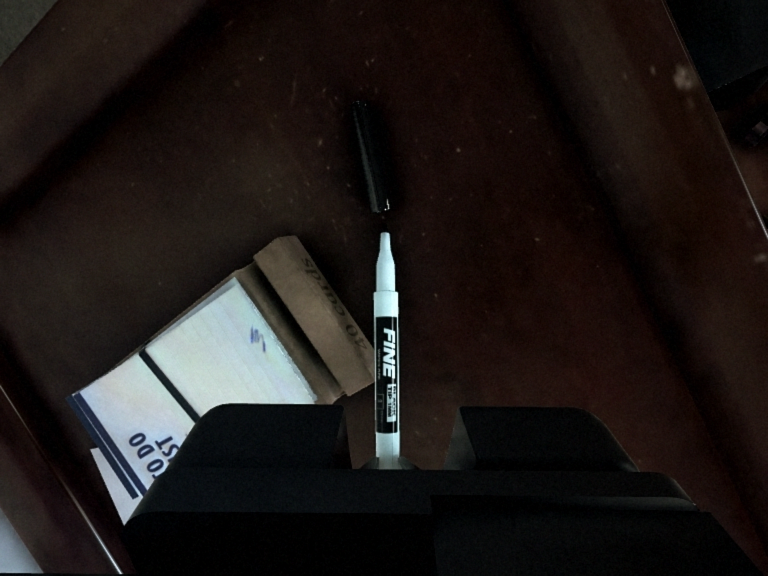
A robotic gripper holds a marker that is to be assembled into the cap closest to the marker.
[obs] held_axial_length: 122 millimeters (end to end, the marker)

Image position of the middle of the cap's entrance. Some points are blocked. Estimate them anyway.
(382, 211)

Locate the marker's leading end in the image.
(384, 222)

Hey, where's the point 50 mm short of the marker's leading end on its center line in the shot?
(386, 329)

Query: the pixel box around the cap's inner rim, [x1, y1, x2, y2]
[372, 209, 392, 213]

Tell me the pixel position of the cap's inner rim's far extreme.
(382, 211)

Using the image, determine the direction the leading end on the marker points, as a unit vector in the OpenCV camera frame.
[-0.01, -0.99, 0.17]

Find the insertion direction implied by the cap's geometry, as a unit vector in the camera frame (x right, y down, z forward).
[-0.21, -0.96, -0.17]

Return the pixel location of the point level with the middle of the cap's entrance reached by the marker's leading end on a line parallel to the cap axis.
(382, 211)

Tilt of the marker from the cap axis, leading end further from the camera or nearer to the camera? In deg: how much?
further, 20°

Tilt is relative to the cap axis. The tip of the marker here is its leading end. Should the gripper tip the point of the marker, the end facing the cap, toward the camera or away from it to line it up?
Toward the camera

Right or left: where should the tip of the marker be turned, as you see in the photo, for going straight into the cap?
left

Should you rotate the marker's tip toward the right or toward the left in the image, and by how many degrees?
Toward the left, 10°
